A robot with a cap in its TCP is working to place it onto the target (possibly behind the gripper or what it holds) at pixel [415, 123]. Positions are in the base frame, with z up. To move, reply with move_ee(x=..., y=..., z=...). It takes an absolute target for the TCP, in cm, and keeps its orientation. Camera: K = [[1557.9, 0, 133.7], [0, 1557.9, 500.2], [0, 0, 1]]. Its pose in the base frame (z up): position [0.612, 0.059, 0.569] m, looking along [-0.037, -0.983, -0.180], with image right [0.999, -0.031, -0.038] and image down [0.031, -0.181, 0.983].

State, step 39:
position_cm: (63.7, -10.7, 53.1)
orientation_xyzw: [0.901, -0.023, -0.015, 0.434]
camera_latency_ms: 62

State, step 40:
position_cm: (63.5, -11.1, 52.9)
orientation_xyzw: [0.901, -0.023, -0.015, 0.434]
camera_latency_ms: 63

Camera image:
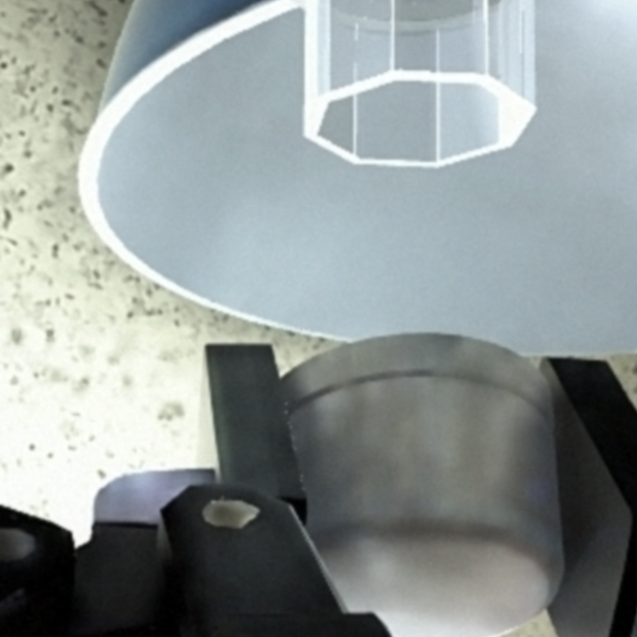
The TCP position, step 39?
(63.7, -10.7, 53.1)

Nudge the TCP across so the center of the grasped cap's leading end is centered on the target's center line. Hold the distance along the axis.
move_ee(x=63.7, y=-11.5, z=52.9)
